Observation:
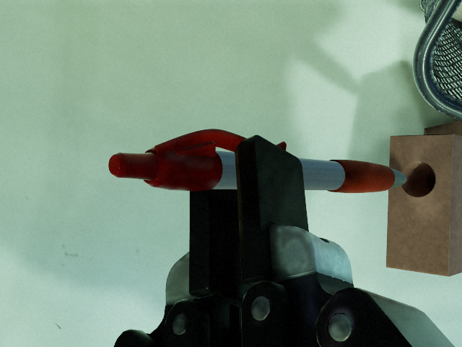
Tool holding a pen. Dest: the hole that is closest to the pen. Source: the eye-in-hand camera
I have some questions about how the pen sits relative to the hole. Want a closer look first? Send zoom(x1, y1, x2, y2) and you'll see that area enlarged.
zoom(332, 120, 462, 250)
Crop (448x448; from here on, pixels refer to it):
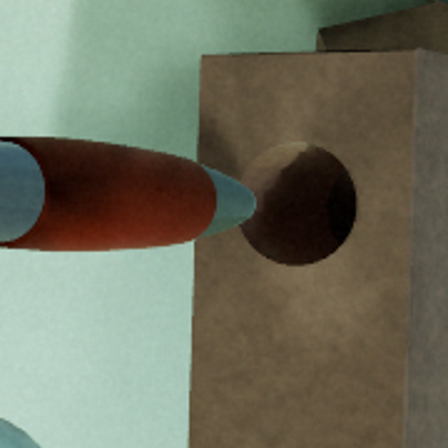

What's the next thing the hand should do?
Shift the pen 4.9 mm toward the camera. Then slide it straight in.

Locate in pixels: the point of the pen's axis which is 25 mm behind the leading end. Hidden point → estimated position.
[144, 198]

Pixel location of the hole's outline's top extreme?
[298, 142]

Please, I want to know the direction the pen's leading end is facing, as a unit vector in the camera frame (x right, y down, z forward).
[0.67, 0.03, 0.74]

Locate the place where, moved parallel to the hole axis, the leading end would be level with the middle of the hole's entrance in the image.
[255, 204]

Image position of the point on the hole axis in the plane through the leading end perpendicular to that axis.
[280, 203]

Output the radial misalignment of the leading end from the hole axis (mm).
4.9
